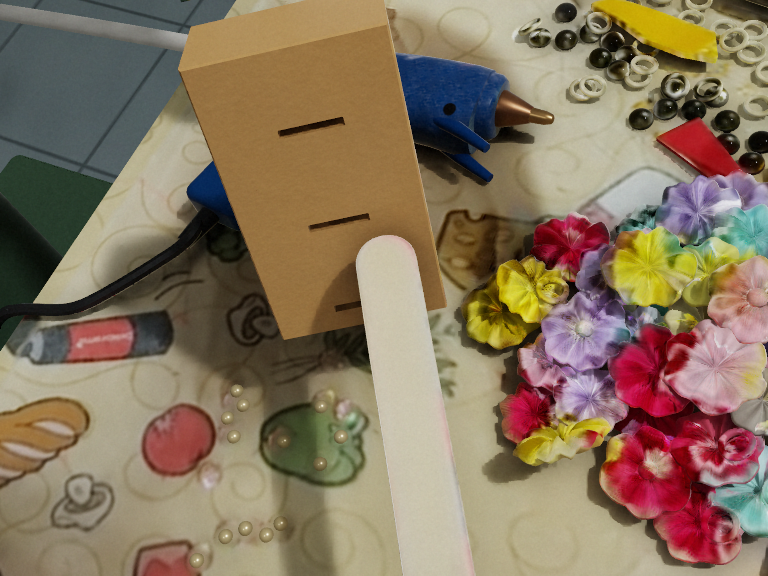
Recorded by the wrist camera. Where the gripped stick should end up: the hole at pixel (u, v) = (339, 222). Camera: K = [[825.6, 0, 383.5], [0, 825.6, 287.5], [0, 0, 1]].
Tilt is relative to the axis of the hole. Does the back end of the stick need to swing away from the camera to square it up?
No

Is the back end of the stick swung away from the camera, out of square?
Yes

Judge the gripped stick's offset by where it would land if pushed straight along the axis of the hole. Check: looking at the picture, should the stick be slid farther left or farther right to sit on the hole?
Farther left

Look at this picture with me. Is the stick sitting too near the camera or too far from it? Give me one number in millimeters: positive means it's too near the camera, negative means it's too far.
-1 mm

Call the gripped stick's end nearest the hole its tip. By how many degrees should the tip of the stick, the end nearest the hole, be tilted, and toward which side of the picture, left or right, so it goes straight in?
3.9° to the right

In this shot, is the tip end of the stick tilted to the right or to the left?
It's tilted to the left.

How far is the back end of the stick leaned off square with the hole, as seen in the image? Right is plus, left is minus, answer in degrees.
3.9°
